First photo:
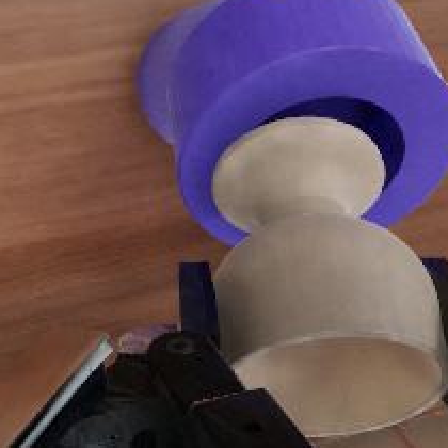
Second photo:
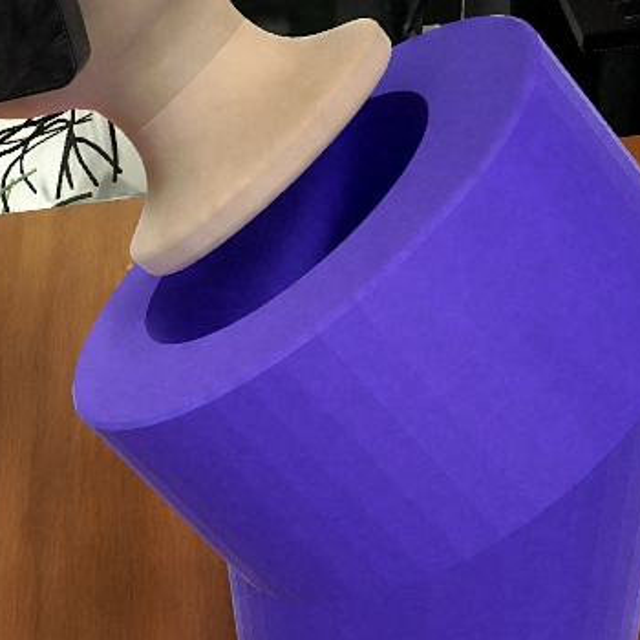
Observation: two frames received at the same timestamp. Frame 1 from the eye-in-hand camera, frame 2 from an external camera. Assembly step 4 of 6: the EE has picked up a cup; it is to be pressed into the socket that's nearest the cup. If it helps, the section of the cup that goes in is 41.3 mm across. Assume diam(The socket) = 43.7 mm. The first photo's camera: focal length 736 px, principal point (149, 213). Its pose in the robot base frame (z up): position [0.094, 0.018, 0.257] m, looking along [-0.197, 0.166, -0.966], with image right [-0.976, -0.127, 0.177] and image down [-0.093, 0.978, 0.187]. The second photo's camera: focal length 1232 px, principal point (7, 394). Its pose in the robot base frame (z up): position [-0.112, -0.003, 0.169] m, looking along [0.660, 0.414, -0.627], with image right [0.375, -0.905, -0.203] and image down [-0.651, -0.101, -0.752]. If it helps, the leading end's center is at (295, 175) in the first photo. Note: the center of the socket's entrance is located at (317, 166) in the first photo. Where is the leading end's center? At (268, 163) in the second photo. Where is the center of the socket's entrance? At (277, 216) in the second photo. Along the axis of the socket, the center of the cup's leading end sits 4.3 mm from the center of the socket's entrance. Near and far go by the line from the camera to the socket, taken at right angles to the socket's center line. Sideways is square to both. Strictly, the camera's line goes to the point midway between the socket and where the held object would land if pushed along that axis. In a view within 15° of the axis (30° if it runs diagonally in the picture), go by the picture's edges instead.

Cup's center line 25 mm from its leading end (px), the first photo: (308, 257)
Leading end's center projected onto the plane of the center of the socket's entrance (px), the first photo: (292, 163)

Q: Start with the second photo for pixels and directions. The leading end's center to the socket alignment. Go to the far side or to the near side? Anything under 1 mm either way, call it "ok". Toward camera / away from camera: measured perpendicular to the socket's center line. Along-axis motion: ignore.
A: Near side

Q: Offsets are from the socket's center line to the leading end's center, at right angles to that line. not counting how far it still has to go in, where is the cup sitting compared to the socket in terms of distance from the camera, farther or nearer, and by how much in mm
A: farther, 5.9 mm
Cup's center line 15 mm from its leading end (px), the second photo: (186, 79)

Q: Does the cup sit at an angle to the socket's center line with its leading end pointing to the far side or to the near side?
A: Near side

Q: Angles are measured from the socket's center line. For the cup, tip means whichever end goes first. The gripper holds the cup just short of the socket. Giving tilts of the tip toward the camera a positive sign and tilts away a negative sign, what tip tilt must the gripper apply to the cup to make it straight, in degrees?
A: -6°
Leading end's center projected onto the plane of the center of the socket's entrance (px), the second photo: (289, 187)

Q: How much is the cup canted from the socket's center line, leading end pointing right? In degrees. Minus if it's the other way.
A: 3

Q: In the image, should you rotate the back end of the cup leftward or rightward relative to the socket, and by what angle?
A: Rightward, 3°

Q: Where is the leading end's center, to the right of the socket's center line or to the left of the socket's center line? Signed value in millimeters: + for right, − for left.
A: 3.4

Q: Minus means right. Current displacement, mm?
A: -3.4 mm

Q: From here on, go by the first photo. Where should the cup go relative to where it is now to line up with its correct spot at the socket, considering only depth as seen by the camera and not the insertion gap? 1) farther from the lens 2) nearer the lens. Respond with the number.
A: 1

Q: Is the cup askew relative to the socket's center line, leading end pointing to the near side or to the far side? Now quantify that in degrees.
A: Near side, 3°

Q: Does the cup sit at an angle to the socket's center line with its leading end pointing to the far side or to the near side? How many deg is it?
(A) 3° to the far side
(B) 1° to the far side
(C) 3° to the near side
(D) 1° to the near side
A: C
